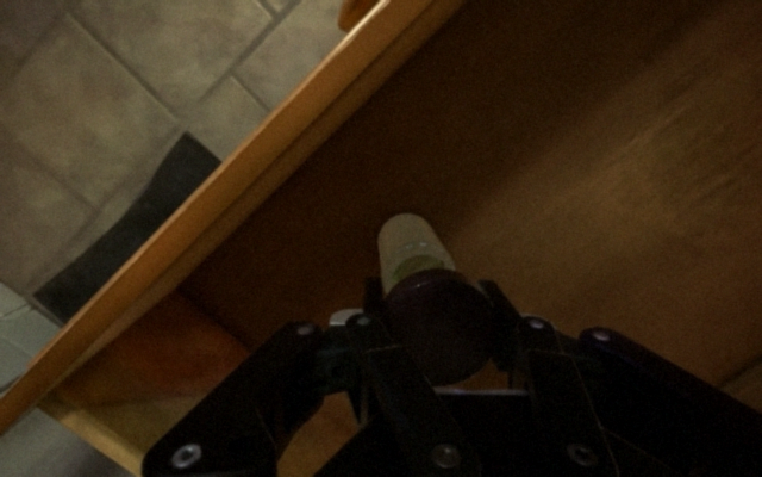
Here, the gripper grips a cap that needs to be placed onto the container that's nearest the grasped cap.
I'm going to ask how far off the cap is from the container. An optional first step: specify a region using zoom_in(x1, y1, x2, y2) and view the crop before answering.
zoom_in(310, 190, 530, 410)
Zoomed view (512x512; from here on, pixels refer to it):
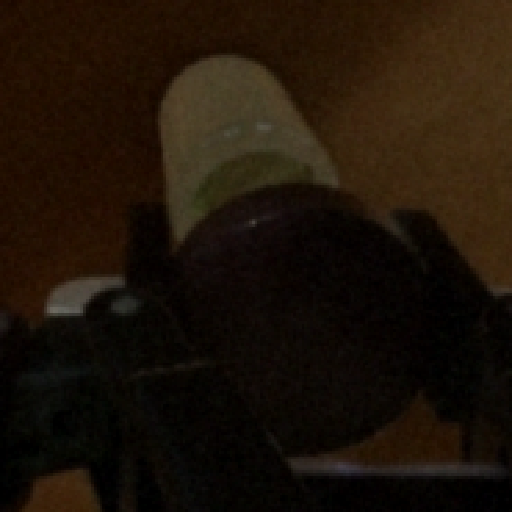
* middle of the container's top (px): (261, 222)
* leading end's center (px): (290, 304)
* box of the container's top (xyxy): [177, 142, 345, 299]
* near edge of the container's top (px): (235, 146)
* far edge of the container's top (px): (286, 295)
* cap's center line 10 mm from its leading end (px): (300, 333)
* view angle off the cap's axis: 29°
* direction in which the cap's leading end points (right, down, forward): [-0.03, -0.26, 0.96]
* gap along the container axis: 51.3 mm
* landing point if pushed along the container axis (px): (253, 195)
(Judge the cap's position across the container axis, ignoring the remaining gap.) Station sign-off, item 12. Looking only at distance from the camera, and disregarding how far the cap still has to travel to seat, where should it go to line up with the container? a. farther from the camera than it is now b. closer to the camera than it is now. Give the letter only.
a
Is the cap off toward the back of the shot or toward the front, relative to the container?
Toward the front
